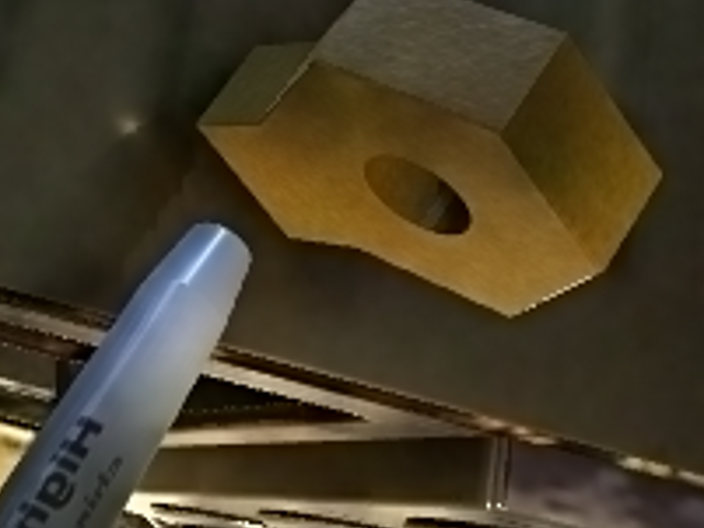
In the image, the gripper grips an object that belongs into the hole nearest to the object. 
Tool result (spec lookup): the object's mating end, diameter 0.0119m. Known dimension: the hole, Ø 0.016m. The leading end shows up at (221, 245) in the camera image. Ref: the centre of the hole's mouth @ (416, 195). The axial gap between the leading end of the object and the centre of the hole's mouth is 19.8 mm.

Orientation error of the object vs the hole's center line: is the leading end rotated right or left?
left
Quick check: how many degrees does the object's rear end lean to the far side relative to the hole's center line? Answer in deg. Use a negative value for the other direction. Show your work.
If it were straight, the object would be seen about 68° from end-on
It's seen about 57° from end-on
Its rear end leans 68 - 57 = 11° to the near side, so its leading end points to the far side
Final answer: -11
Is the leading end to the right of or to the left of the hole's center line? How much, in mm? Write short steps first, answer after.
Leading end at (221, 245), hole at (416, 195)
Gap along the axis ≈ 19.8 mm
Pushed straight in, it lands at (297, 140)
Its miss has a component of 128.5 px left
Scale that way ≈ 7.39 px/mm
Offset = 128.5 / 7.39 = 17.4 mm
Final answer: left, 17.4 mm
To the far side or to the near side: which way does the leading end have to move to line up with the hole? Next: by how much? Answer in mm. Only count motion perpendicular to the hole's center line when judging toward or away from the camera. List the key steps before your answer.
Leading end at (221, 245), hole at (416, 195)
Gap along the axis ≈ 19.8 mm
Pushed straight in, it lands at (297, 140)
Its miss has a component of 20.6 px to the far side
Scale that way ≈ 3.29 px/mm
Offset = 20.6 / 3.29 = 6.3 mm
Final answer: near side, 6.3 mm
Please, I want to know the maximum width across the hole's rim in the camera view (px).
122 px
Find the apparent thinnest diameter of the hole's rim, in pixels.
54 px
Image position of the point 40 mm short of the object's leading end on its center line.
(77, 475)
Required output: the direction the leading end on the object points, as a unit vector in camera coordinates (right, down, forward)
[0.53, -0.66, 0.53]
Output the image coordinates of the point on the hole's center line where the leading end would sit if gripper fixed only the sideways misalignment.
(340, 307)
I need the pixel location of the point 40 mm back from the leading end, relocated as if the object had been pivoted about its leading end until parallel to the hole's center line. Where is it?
(50, 478)
